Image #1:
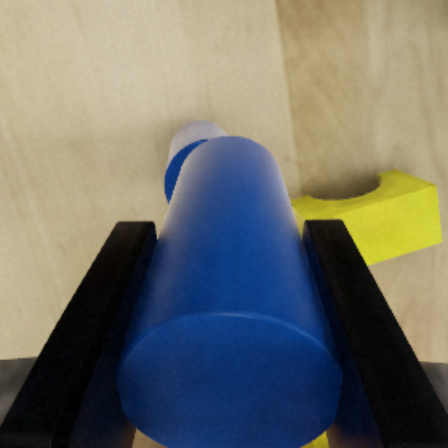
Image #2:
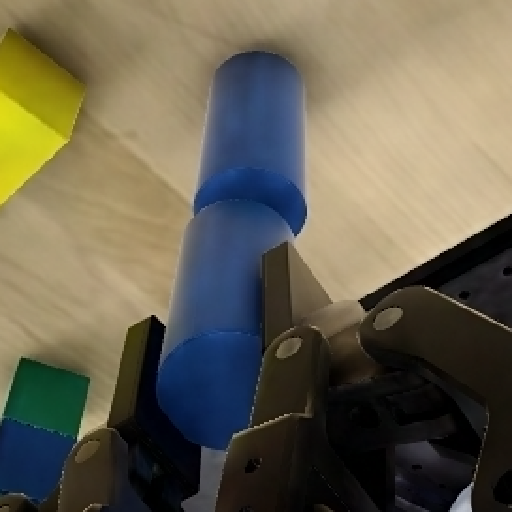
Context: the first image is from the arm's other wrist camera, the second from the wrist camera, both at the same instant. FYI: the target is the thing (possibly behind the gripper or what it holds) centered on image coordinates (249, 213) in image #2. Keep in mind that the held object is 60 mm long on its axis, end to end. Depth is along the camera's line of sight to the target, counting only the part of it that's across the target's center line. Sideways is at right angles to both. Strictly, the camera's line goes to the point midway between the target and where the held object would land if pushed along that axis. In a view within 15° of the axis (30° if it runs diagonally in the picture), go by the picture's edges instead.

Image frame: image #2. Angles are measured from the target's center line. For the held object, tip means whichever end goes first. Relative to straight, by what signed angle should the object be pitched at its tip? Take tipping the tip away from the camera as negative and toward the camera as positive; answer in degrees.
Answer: +14°
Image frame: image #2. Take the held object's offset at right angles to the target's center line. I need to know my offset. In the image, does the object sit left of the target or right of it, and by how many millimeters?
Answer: Left of it, 2.2 mm
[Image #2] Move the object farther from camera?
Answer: No
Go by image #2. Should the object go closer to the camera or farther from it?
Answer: Closer
